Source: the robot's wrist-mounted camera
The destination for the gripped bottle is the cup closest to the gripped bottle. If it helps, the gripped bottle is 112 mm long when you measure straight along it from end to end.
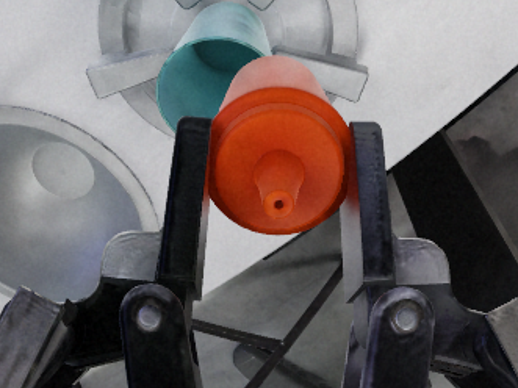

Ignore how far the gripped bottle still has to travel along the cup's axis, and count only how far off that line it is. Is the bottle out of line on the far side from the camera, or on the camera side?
On the camera side, 2.7 mm.
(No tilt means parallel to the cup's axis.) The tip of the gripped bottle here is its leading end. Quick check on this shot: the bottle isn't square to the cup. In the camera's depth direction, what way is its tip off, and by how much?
Away from the camera, 17°
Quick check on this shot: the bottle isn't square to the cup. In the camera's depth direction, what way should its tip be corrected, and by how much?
Toward the camera, 17°
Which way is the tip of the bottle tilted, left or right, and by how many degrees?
Right, 2 degrees
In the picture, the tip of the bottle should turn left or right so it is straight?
left
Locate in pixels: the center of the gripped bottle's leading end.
x=274, y=102
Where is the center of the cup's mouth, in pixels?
x=218, y=96
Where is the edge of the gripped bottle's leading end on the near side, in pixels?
x=278, y=55
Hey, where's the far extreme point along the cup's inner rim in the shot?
x=216, y=148
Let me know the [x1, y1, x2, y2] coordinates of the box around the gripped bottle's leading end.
[227, 55, 322, 148]
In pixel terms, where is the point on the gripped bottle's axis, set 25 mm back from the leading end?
x=275, y=114
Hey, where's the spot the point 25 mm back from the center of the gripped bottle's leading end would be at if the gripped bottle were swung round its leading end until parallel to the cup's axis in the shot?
x=276, y=135
